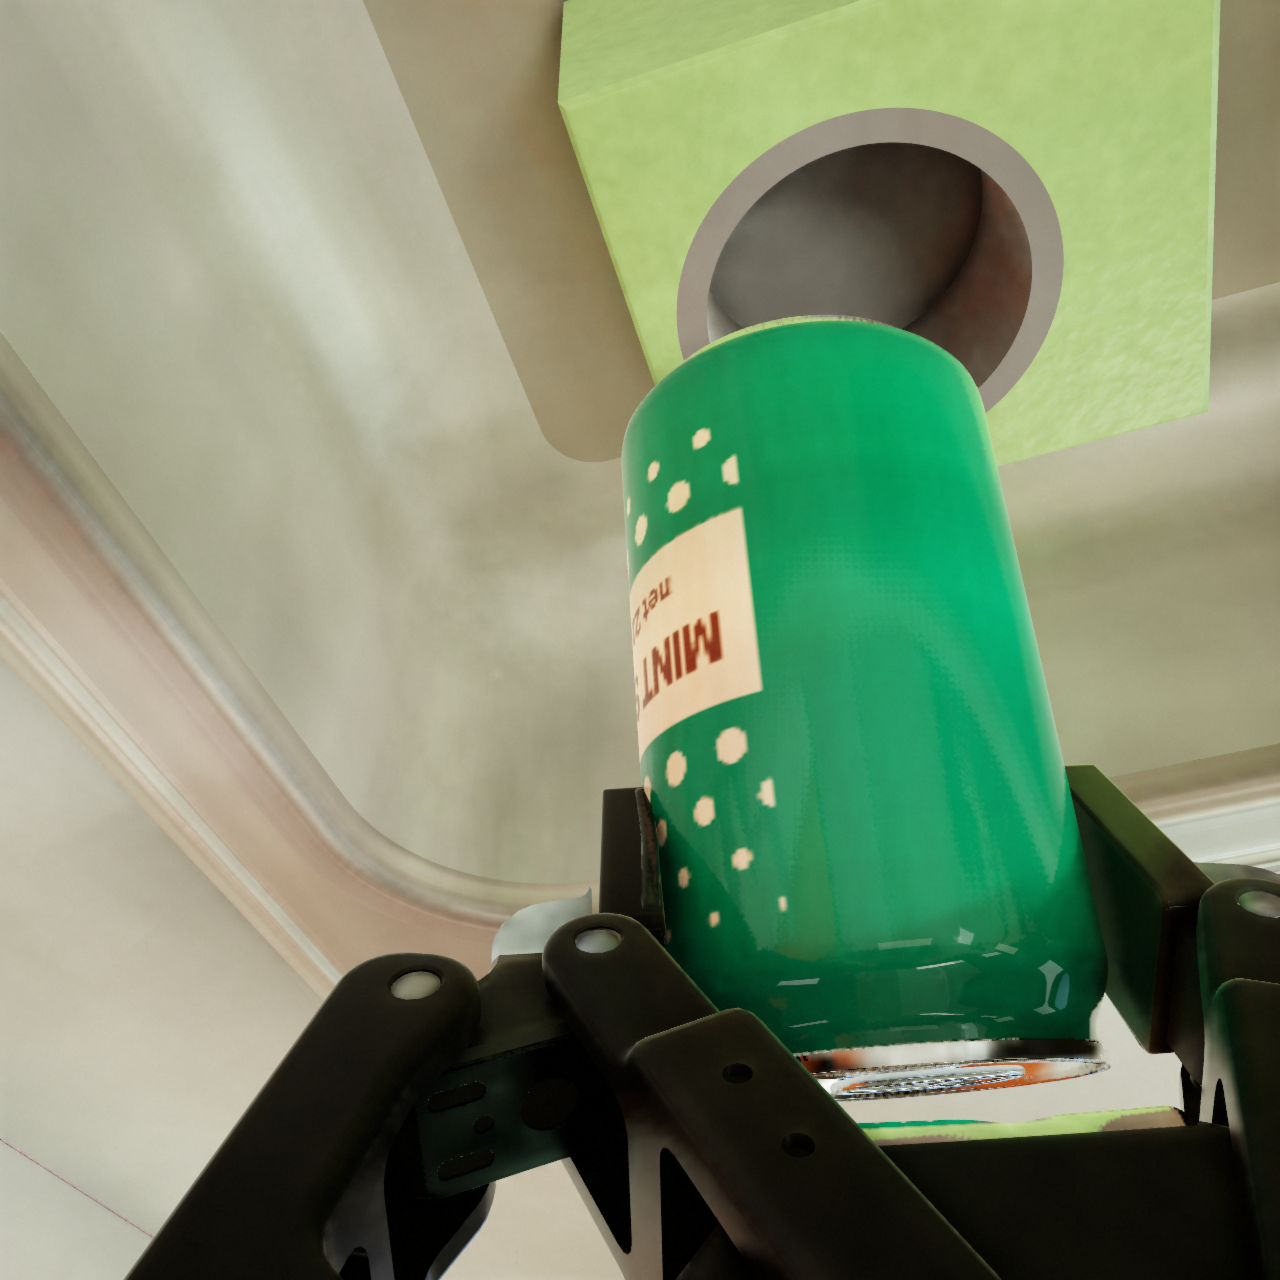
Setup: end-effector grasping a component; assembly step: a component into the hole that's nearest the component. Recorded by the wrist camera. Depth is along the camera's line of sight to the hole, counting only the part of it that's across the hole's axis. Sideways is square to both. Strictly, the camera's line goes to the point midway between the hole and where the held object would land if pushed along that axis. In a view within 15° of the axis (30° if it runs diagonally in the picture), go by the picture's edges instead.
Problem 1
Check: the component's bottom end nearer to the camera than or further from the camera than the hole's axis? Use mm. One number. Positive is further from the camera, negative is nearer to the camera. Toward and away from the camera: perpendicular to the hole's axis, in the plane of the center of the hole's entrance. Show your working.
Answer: Leading end at (794, 412), hole at (867, 306)
Gap along the axis ≈ 42.5 mm
Pushed straight in, it lands at (766, 291)
Its miss has a component of 49.0 px nearer to the camera
Scale that way ≈ 4.73 px/mm
Offset = 49.0 / 4.73 = 10.4 mm
Final answer: -10.4
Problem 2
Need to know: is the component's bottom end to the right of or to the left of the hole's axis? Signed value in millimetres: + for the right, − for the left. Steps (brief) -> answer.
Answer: Leading end at (794, 412), hole at (867, 306)
Gap along the axis ≈ 42.5 mm
Pushed straight in, it lands at (766, 291)
Its miss has a component of 93.2 px to the left
Scale that way ≈ 5.39 px/mm
Offset = 93.2 / 5.39 = 17.3 mm
Final answer: -17.3
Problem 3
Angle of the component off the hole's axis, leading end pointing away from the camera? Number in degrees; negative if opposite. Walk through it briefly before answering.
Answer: If it were straight, the component would be seen about 33° from end-on
It's seen about 55° from end-on
Its tail end leans 55 - 33 = 22° further from the camera, so its leading end points nearer to the camera
Final answer: -22
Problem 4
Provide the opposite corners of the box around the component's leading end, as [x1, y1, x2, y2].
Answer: [645, 309, 947, 493]
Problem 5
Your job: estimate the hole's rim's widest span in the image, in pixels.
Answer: 337
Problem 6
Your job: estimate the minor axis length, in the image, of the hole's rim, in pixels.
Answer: 285
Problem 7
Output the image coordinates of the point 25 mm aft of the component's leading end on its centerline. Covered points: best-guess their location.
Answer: (813, 545)
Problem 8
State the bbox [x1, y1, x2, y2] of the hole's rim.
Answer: [706, 142, 1031, 442]
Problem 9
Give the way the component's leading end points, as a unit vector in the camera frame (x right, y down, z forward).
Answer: [-0.06, -0.90, 0.42]
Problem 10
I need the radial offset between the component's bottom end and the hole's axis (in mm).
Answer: 20.2
